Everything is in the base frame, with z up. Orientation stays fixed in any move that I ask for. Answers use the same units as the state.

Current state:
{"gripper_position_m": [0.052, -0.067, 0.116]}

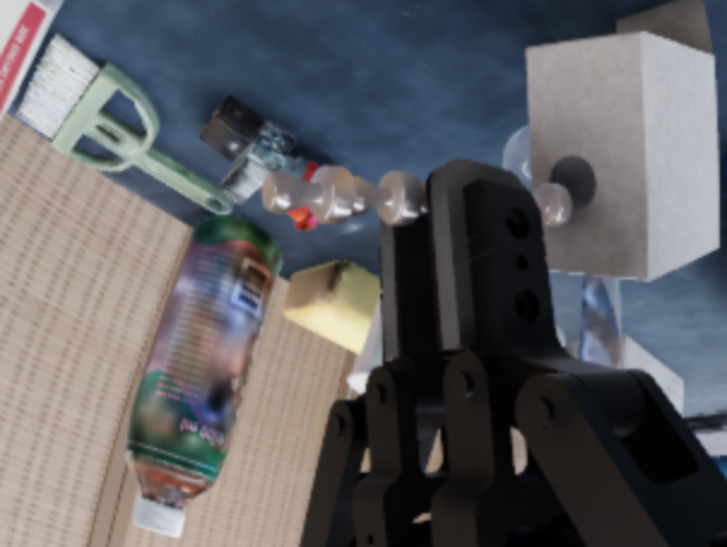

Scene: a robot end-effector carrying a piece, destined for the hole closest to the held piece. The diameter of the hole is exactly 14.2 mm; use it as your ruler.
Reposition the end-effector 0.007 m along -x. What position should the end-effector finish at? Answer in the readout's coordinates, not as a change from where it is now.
[0.045, -0.067, 0.116]
